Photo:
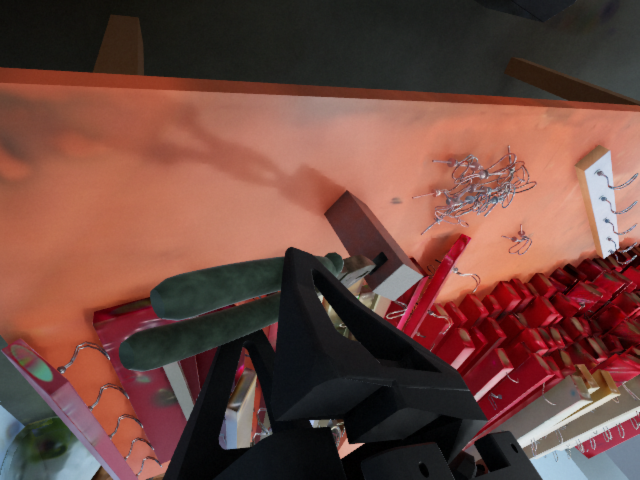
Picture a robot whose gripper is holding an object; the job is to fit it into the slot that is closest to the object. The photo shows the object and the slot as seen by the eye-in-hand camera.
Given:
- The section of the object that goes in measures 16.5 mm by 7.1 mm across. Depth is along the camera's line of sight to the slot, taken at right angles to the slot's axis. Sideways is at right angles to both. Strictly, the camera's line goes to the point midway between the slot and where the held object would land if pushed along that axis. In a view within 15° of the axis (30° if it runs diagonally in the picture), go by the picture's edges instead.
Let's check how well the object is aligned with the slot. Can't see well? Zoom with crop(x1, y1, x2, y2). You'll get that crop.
crop(310, 210, 410, 310)
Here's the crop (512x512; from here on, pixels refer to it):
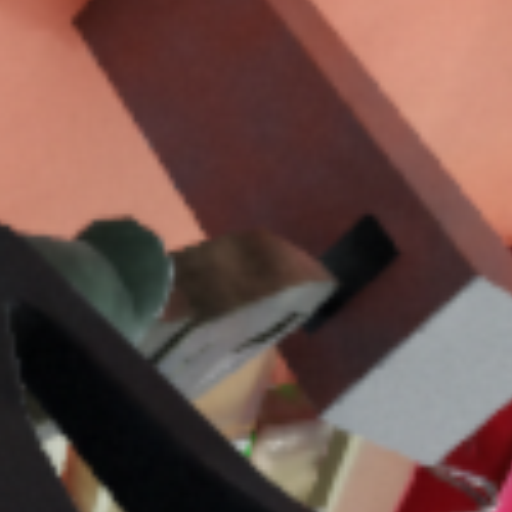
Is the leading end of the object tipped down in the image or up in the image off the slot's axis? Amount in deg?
up, 17°
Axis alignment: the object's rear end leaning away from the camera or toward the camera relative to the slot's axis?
toward
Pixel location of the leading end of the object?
(313, 292)
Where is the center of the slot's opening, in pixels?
(339, 273)
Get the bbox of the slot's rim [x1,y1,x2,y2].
[279, 210, 402, 337]
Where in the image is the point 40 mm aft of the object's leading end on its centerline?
(178, 329)
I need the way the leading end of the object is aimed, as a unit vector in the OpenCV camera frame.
[0.55, -0.05, 0.83]
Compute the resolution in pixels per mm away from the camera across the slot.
5.6
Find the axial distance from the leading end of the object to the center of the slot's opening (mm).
3.9 mm
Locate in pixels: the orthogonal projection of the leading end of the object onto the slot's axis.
(325, 266)
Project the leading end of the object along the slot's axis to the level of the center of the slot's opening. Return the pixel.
(327, 299)
